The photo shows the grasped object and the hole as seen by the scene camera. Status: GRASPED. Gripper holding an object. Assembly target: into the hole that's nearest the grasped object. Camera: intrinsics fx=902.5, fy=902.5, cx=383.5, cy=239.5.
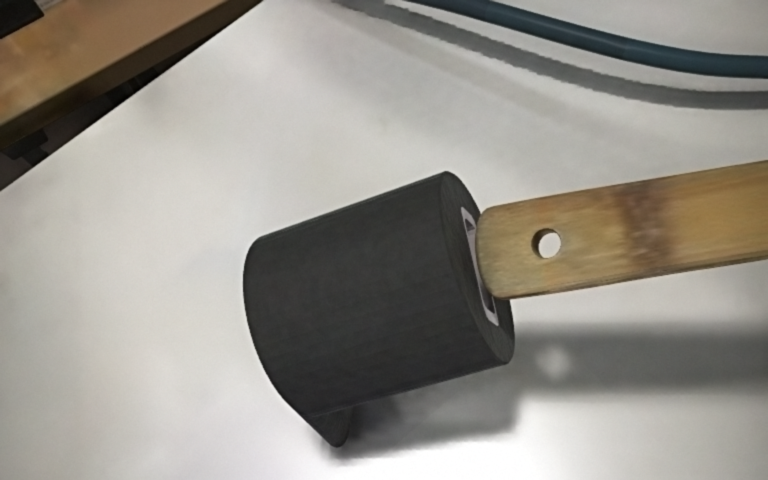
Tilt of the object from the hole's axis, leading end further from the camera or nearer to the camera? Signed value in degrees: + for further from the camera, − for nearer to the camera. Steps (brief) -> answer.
If it were straight, the object would be seen about 77° from end-on
It's seen about 74° from end-on
Its back end leans 77 - 74 = 3° nearer to the camera, so its leading end points further from the camera
So: +3

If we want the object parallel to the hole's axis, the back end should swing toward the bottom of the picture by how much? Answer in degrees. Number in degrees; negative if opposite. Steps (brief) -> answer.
Leading end at (478, 256)
50 mm back along its center line: (672, 225)
If it were straight, that would be at (665, 197)
The difference has a component of 29.1 px toward the bottom of the picture
At about 4.05 px/mm, that's 29.1 / 4.05 = 7.2 mm
Its back end leans asin(7.2 / 50) = 8° that way, so its leading end points toward the top of the picture
So: -8

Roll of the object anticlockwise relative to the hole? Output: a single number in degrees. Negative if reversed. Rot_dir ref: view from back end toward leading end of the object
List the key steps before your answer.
Across its leading end, its midline runs from (474, 225) to (482, 288)
Matched to the hole, that would run from (476, 226) to (480, 288)
So it's rolled about 10° anticlockwise
So: +10

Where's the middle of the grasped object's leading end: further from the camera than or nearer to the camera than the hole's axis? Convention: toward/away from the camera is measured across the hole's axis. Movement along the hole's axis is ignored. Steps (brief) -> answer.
Leading end at (478, 256), hole at (479, 265)
Gap along the axis ≈ 3.3 mm
Pushed straight in, it lands at (466, 260)
Its miss has a component of 11.1 px nearer to the camera
Scale that way ≈ 0.83 px/mm
Offset = 11.1 / 0.83 = 13.4 mm
So: Nearer

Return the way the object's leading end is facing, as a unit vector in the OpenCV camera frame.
[-0.92, 0.16, 0.36]

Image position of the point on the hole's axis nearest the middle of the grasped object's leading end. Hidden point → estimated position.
(491, 262)
